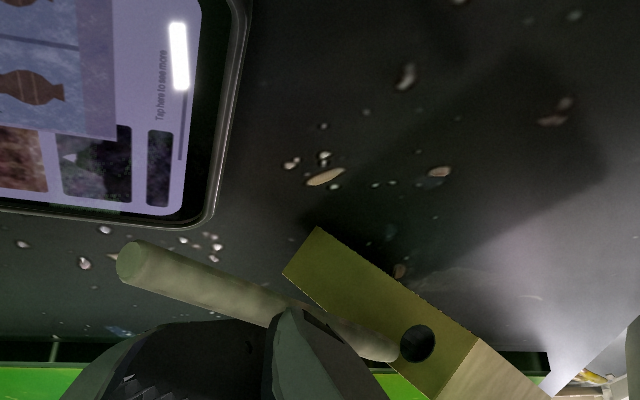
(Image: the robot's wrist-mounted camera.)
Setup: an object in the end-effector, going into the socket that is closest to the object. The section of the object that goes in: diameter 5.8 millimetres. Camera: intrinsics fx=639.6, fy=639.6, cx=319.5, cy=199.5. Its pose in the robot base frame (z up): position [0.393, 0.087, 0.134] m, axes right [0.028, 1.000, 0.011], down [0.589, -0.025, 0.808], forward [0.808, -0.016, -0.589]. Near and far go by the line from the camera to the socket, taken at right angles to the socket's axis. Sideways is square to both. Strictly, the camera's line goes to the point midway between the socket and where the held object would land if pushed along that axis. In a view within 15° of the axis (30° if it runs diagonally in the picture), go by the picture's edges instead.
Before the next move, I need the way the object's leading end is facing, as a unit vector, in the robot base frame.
[0.82, 0.54, -0.16]

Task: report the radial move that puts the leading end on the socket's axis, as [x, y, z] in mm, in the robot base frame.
[-1.5, 2.3, -3.5]

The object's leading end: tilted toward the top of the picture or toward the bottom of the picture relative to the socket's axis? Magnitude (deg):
6.7° up

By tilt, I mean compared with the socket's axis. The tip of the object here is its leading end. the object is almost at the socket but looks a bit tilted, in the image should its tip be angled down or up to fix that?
its tip should be angled down.

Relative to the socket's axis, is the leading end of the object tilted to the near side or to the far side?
far side

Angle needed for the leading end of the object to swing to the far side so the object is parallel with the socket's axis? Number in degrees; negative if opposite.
-6.0
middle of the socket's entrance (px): (417, 343)
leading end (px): (394, 353)
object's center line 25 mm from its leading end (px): (329, 330)
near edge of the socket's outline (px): (430, 352)
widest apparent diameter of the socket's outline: 37 px
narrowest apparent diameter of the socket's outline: 31 px
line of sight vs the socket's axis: 33.7°
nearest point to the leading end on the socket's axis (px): (404, 334)
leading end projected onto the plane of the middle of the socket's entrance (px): (407, 361)
